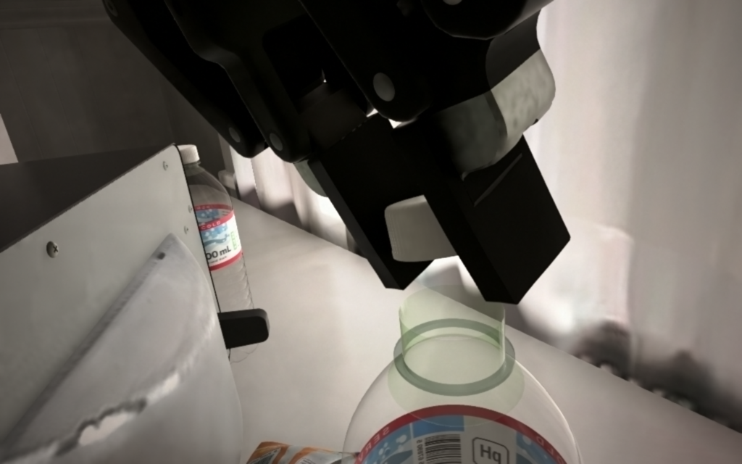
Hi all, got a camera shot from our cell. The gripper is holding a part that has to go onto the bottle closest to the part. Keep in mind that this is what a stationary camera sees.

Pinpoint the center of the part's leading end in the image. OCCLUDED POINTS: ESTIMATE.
[454, 243]

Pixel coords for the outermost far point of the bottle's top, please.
[451, 317]

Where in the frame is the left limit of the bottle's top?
[393, 349]

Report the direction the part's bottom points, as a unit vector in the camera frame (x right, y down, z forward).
[0.23, 0.97, 0.11]

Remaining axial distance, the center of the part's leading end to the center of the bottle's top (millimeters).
27 mm

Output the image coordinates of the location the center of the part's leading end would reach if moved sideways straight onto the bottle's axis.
[448, 247]

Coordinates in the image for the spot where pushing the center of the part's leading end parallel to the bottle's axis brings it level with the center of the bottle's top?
[458, 345]

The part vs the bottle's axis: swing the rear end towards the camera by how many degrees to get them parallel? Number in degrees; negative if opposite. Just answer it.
13

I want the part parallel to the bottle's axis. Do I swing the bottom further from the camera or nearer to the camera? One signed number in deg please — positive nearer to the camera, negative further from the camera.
-13

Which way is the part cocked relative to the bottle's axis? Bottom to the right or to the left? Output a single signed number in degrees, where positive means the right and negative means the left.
10

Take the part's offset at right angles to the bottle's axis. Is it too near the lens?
No

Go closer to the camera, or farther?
Closer.
